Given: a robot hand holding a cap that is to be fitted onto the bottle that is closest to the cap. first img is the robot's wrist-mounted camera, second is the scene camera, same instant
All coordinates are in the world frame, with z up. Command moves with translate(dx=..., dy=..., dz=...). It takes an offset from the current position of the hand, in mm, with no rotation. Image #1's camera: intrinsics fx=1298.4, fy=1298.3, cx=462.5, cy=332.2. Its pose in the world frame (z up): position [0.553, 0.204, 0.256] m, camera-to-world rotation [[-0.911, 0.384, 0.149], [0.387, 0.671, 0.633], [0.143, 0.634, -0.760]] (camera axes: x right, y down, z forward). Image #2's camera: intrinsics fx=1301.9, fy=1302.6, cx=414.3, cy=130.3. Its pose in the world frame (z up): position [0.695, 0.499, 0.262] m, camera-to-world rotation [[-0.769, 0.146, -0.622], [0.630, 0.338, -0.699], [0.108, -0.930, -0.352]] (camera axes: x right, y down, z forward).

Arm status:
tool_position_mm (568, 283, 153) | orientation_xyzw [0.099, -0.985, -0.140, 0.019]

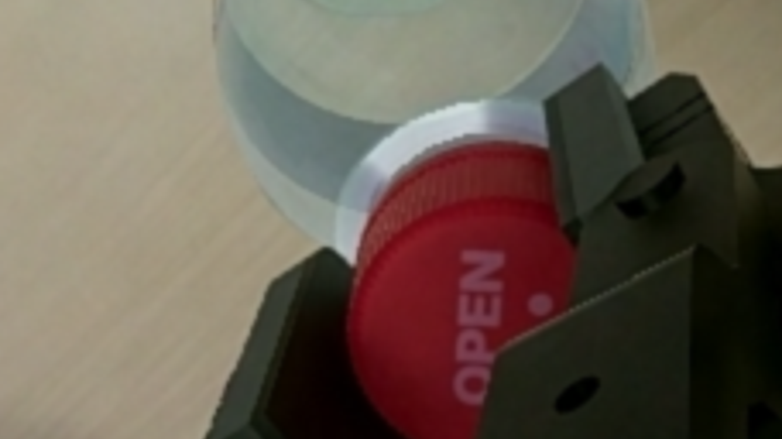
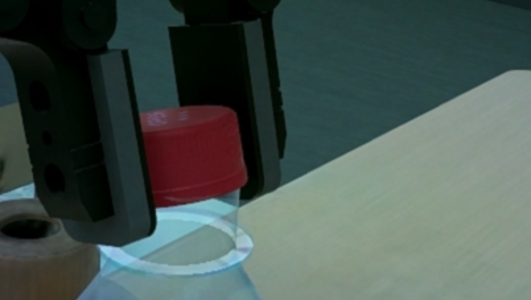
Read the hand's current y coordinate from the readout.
283
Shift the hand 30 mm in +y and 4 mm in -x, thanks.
translate(dx=-4, dy=30, dz=0)
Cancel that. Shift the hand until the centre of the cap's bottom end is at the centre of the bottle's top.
translate(dx=1, dy=1, dz=-10)
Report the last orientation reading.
[0.099, -0.985, -0.140, 0.019]
